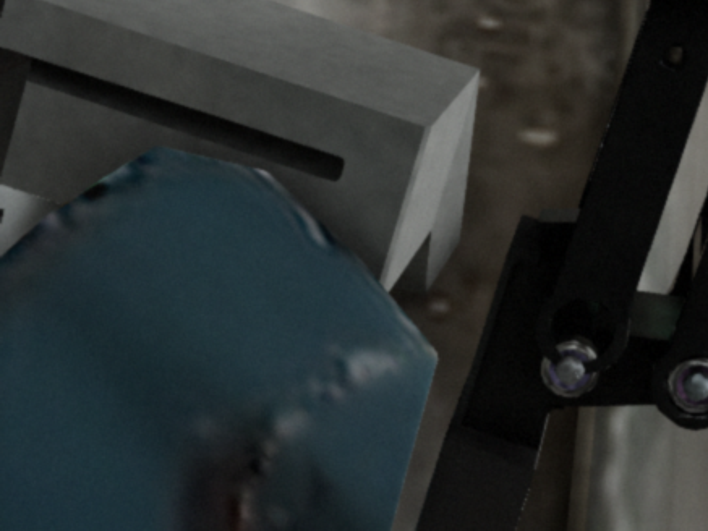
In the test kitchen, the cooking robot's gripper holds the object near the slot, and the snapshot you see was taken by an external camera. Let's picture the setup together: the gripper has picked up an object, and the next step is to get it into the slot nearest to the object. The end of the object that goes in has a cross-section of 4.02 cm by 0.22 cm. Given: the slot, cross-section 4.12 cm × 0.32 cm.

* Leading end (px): (329,238)
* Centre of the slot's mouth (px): (174,116)
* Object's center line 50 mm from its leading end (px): (188,405)
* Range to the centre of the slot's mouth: 21.8 cm
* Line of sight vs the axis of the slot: 23°
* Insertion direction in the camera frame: [0.09, -0.19, 0.98]
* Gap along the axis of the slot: 1.4 mm
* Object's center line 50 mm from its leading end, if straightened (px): (191,397)
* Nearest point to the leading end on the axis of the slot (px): (170,118)
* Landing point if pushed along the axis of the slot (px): (332,234)

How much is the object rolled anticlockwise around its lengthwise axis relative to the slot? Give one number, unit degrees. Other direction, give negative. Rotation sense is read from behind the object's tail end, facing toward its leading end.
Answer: -29

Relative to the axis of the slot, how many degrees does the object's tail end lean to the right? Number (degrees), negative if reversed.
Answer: 0

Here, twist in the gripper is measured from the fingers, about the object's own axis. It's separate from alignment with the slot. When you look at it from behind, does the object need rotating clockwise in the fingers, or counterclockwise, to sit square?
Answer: counterclockwise

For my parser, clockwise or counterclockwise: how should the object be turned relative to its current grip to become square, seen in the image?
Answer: counterclockwise

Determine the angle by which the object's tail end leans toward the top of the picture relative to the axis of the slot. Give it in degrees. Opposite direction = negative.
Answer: -1

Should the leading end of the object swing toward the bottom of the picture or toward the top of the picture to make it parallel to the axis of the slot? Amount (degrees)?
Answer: Down, 1°

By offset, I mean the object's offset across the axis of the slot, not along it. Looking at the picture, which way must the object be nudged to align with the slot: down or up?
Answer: Up

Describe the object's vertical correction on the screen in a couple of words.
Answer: Move it up
